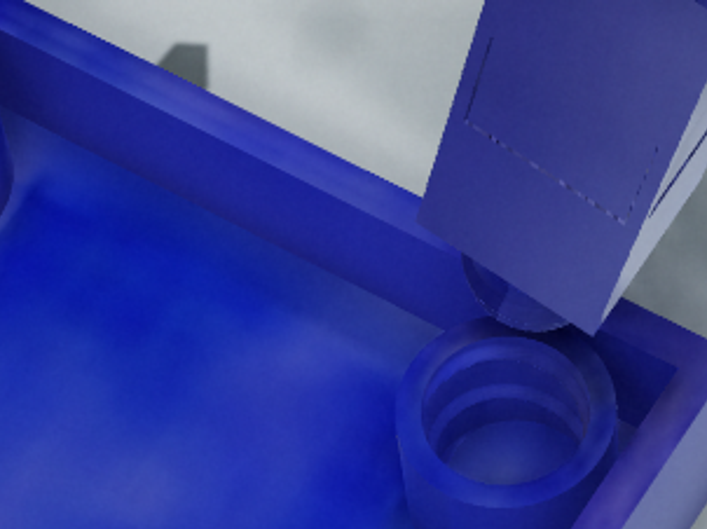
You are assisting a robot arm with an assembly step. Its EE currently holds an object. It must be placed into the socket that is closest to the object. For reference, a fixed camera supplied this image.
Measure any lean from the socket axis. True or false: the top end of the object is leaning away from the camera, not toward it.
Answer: False

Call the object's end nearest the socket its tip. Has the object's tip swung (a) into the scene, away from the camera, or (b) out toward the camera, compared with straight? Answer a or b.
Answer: a

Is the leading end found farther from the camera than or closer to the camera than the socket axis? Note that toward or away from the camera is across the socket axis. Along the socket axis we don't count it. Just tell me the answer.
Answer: farther

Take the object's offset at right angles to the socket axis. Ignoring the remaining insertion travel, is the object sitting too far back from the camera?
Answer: Yes.

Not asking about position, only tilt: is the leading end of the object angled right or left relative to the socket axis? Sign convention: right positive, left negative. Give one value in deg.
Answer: -10

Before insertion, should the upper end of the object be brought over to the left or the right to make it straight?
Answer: left
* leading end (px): (532, 268)
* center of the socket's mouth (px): (505, 410)
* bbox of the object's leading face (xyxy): [463, 203, 600, 333]
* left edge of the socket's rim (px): (420, 417)
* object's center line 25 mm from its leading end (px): (558, 201)
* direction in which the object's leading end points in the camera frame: [-0.15, 0.34, 0.93]
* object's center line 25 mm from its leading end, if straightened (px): (524, 176)
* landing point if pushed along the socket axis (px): (534, 295)
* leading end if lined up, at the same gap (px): (502, 383)
